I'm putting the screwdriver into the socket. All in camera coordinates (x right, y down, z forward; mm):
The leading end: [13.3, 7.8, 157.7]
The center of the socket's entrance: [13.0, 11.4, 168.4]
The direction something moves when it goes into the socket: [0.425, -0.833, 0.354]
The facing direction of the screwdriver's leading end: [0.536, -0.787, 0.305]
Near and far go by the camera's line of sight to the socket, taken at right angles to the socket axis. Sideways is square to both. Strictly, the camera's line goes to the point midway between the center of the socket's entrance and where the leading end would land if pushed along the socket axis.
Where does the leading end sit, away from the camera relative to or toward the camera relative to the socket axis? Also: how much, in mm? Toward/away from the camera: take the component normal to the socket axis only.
toward, 11 mm
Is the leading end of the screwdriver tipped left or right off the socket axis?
right
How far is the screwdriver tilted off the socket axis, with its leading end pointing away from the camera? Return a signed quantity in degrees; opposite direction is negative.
-2
